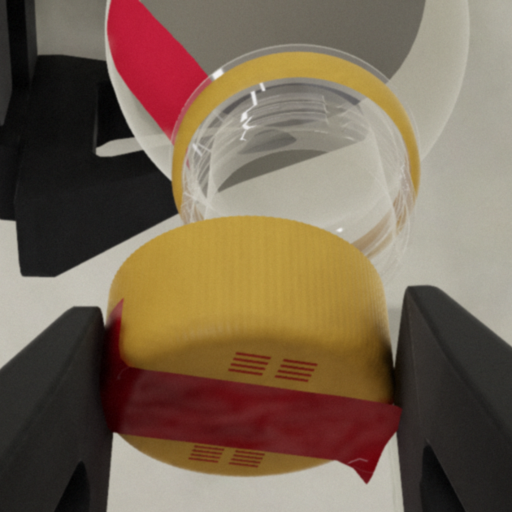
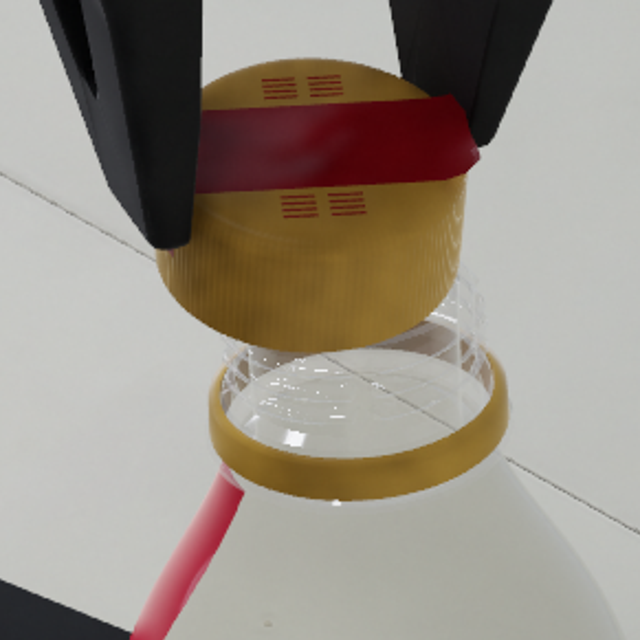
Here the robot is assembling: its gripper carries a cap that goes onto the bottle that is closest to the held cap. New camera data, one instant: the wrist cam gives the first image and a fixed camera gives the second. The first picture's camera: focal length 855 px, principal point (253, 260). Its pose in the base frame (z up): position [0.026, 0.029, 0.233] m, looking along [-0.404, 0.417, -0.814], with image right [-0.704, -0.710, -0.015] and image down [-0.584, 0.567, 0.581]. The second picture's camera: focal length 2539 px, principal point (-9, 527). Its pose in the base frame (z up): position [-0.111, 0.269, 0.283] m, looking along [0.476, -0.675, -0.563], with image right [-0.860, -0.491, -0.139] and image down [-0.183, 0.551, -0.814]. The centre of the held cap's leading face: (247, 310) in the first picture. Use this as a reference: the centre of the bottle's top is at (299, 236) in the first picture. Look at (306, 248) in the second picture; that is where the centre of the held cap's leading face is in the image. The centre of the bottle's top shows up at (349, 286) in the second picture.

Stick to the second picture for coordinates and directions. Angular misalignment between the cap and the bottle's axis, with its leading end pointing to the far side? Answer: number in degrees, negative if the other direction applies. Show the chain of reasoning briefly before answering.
If it were straight, the cap would be seen about 61° from end-on
It's seen about 49° from end-on
Its rear end leans 61 - 49 = 12° to the near side, so its leading end points to the far side
Final answer: 12

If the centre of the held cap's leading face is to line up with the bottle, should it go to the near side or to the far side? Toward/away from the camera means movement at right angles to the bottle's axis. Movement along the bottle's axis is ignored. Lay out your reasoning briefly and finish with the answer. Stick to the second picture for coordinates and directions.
The second picture: leading end at (306, 248), bottle at (349, 286)
The first picture: leading end at (247, 310), bottle at (299, 236)
Let g be the gap along the axis, d the offset away from the second picture's camera, and s the offset to the right in the second picture
s ≈ -4.0 mm
In the second picture it looks 4.0 mm out along the axis: 0.87 g + 0.5 d = 4.0
In the first picture it looks 7.6 mm out along the axis: 0.56 g - 0.76 d + 0.34 s = 7.6
Solving: g = 8.0 mm, d = -5.9 mm
Final answer: Far side

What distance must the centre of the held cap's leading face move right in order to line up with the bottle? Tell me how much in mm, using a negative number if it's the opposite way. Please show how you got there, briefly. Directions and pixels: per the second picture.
Leading end at (306, 248), bottle at (349, 286)
Gap along the axis ≈ 8.1 mm
Pushed straight on, it lands at (312, 319)
Its miss has a component of 40.2 px left
Scale that way ≈ 10.05 px/mm
Offset = 40.2 / 10.05 = 4.0 mm
Final answer: 4.0

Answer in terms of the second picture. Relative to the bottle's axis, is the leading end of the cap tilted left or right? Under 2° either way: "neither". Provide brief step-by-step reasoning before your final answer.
Leading end at (306, 248)
10 mm back along its center line: (311, 168)
If it were straight, that would be at (299, 156)
The difference has a component of 11.1 px right
At about 10.59 px/mm, that's 11.1 / 10.59 = 1.0 mm
Its rear end leans asin(1.0 / 10) = 6° that way, so its leading end points left
Final answer: Left
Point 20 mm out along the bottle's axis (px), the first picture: (305, 356)
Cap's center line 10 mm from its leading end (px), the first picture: (247, 389)
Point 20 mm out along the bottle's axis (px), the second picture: (337, 107)
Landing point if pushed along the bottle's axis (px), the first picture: (248, 266)

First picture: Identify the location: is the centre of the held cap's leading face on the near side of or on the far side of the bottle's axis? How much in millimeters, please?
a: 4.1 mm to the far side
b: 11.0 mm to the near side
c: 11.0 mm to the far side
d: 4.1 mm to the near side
a

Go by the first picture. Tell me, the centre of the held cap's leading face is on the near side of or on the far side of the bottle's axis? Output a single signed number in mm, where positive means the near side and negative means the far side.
-4.1

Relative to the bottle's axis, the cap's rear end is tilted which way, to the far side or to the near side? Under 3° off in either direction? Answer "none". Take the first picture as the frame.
Far side

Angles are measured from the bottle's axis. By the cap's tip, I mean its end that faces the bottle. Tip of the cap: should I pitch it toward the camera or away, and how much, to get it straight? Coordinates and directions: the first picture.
Away, 14°
